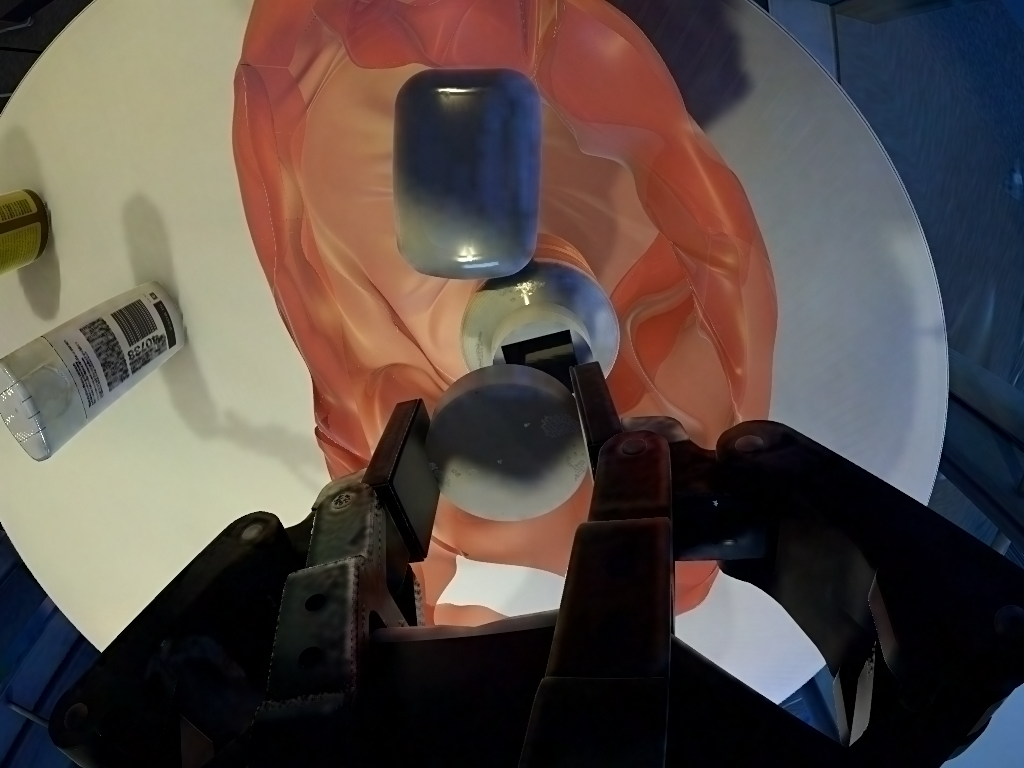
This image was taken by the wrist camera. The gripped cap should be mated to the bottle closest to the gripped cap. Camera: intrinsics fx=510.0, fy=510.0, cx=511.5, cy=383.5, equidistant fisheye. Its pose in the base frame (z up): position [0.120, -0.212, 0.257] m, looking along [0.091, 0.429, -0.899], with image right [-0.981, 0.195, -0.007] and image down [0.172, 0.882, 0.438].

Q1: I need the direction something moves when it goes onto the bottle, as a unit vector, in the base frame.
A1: [0.00, 0.00, -1.00]

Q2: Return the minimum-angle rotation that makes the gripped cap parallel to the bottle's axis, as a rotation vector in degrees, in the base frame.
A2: [0, 0, 0]

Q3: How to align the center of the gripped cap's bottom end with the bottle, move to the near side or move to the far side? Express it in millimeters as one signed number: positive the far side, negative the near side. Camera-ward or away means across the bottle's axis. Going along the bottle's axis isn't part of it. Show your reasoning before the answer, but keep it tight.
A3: Leading end at [507, 435], bottle at [543, 369]
Gap along the axis ≈ 30.5 mm
Pushed straight on, it lands at [509, 382]
Its miss has a component of 12.4 px to the far side
Scale that way ≈ 2.97 px/mm
Offset = 12.4 / 2.97 = 4.2 mm
=> -4.2

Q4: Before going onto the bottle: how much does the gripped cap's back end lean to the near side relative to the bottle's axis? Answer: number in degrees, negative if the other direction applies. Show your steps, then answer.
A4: If it were straight, the gripped cap would be seen about 32° from end-on
It's seen about 31° from end-on
Its back end leans 32 - 31 = 1° to the near side, so its leading end points to the far side
=> +1

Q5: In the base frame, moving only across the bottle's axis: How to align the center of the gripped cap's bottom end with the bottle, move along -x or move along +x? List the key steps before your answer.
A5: Move right ≈ 10.7 mm, along [-0.99, 0.14, 0.00]
Move to the far side ≈ -4.2 mm, along [0.14, 0.99, 0.00]
x: 10.7 × -0.99 + -4.2 × 0.14 = -11.2 mm
=> -x

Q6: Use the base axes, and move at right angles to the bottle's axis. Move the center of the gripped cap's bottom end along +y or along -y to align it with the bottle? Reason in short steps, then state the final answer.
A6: Move right ≈ 10.7 mm, along [-0.99, 0.14, 0.00]
Move to the far side ≈ -4.2 mm, along [0.14, 0.99, 0.00]
y: 10.7 × 0.14 + -4.2 × 0.99 = -2.7 mm
=> -y

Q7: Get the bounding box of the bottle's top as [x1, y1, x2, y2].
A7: [492, 320, 594, 413]

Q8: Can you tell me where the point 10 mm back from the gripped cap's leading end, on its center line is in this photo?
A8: [507, 457]

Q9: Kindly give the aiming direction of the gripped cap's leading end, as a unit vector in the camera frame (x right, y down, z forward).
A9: [0.00, -0.43, 0.90]

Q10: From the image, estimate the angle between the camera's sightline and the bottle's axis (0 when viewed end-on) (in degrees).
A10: 25

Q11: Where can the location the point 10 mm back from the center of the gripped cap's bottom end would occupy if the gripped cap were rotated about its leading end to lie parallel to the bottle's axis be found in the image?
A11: [507, 457]
